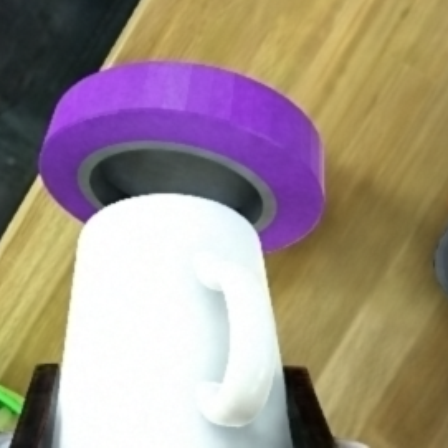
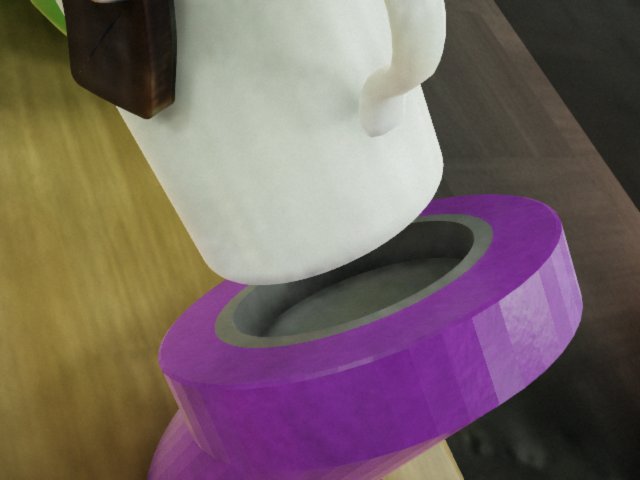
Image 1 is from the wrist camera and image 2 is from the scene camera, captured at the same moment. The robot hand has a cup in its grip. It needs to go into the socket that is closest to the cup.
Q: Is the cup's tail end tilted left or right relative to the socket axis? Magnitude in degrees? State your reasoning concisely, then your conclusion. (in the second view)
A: Leading end at (328, 219)
50 mm back along its center line: (250, 41)
If it were straight, that would be at (260, 34)
The difference has a component of 11.4 px left
At about 4.14 px/mm, that's 11.4 / 4.14 = 2.8 mm
Its tail end leans asin(2.8 / 50) = 3° that way, so its leading end points right
Final answer: Left, 3 degrees

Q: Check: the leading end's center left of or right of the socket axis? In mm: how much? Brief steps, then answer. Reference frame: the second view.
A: Leading end at (328, 219), socket at (350, 272)
Gap along the axis ≈ 16.0 mm
Pushed straight in, it lands at (348, 273)
Its miss has a component of 2.6 px left
Scale that way ≈ 3.69 px/mm
Offset = 2.6 / 3.69 = 0.7 mm
Final answer: Left, 0.7 mm

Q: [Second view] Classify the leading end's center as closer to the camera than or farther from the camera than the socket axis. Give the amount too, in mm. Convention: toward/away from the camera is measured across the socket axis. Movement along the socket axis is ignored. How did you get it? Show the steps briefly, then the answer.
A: The second view: leading end at (328, 219), socket at (350, 272)
The first view: leading end at (168, 235), socket at (174, 198)
Let g be the gap along the axis, d the offset away from the second view's camera, and s the offset to the right in the second view
s ≈ -0.7 mm
In the second view it looks 15.4 mm out along the axis: 0.95 g + 0.31 d = 15.4
In the first view it looks 0.1 mm across the axis (right is positive): -0.67 d - 0.75 s = 0.1
Solving: g = 16.0 mm, d = 0.6 mm
Final answer: Farther, 0.6 mm

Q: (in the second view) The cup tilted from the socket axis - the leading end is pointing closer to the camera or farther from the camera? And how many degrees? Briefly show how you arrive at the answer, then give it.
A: If it were straight, the cup would be seen about 77° from end-on
It's seen about 66° from end-on
Its tail end leans 77 - 66 = 11° closer to the camera, so its leading end points farther from the camera
Final answer: Farther, 11 degrees
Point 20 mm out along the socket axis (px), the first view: (166, 244)
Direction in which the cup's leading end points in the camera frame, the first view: [0.04, -0.75, 0.66]
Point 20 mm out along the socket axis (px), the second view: (326, 204)
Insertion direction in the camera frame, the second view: [0.34, 0.91, 0.25]
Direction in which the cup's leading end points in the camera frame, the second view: [0.37, 0.82, 0.43]
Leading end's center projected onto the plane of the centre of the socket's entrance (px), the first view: (174, 199)
